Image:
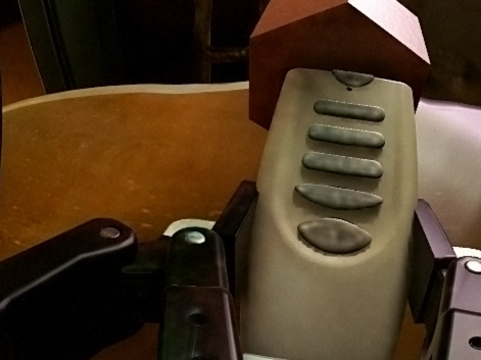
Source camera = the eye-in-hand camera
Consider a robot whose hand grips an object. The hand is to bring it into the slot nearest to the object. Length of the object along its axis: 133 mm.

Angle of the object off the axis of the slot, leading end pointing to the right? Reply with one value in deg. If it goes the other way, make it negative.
1
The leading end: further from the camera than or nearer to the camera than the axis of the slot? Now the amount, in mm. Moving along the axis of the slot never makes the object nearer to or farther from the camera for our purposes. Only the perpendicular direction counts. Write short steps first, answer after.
Leading end at (348,88), slot at (333,94)
Gap along the axis ≈ 10.4 mm
Pushed straight in, it lands at (349,74)
Its miss has a component of 22.3 px nearer to the camera
Scale that way ≈ 1.97 px/mm
Offset = 22.3 / 1.97 = 11.3 mm
Final answer: 11.3 mm nearer
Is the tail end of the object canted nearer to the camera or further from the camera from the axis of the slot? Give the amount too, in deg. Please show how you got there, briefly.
If it were straight, the object would be seen about 35° from end-on
It's seen about 50° from end-on
Its tail end leans 50 - 35 = 15° further from the camera, so its leading end points nearer to the camera
Final answer: 15° further
